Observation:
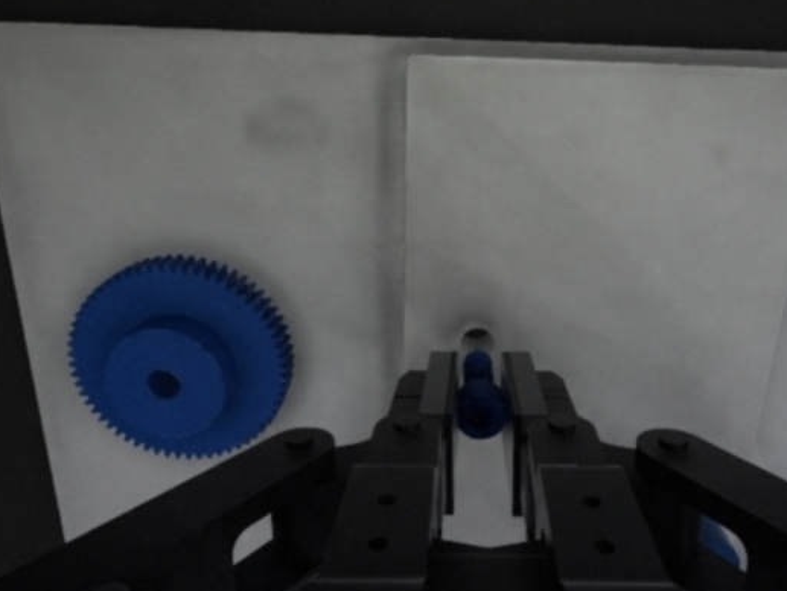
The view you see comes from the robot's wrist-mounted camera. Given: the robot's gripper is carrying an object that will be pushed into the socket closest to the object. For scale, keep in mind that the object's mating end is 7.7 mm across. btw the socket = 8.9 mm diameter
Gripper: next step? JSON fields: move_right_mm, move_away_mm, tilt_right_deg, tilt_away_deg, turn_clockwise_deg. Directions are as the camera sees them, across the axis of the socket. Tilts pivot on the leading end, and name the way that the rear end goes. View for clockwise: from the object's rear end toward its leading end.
{"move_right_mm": 0.5, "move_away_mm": -3.6, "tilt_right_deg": 1, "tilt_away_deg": -2, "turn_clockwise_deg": 0}
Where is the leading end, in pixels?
(477, 363)
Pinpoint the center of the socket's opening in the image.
(477, 344)
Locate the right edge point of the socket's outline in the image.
(493, 342)
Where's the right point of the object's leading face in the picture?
(492, 361)
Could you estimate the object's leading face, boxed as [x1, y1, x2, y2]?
[462, 350, 492, 375]
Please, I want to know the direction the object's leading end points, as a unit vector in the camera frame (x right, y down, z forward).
[0.00, -0.35, 0.94]
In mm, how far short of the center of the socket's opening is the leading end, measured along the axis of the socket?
4 mm
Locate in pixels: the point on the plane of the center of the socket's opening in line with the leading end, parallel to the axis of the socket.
(476, 356)
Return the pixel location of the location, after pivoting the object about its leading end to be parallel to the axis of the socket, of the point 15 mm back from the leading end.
(480, 390)
